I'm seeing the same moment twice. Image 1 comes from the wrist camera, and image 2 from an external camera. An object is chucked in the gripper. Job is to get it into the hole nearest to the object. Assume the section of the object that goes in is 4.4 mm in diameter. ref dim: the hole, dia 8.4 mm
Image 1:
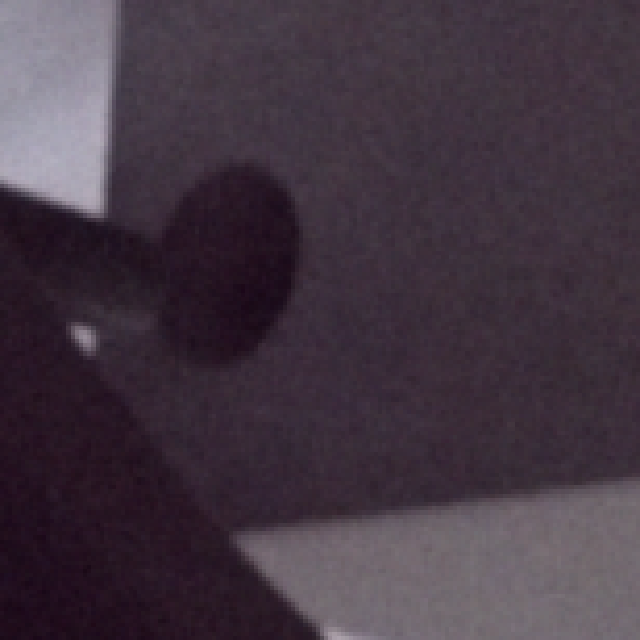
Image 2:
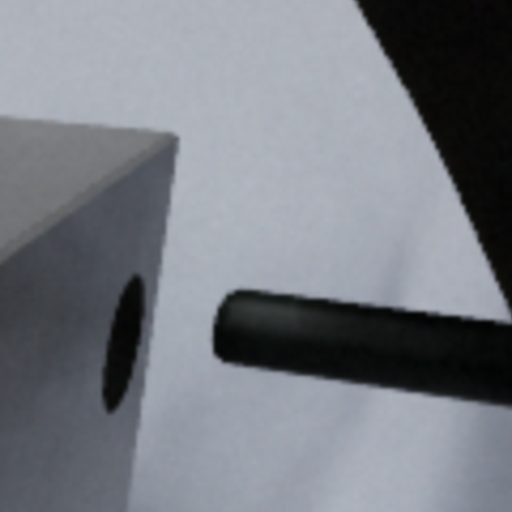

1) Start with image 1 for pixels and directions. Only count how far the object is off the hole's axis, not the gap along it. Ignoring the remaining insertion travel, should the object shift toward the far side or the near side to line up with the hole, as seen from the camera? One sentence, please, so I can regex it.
It should shift toward the far side.

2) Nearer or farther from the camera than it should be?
nearer

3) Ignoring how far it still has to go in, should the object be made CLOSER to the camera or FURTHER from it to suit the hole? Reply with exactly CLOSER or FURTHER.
FURTHER

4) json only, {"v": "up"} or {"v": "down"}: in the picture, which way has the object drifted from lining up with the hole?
{"v": "down"}

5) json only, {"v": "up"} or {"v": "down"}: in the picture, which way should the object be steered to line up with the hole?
{"v": "up"}

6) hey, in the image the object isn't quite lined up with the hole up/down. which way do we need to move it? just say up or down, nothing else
up
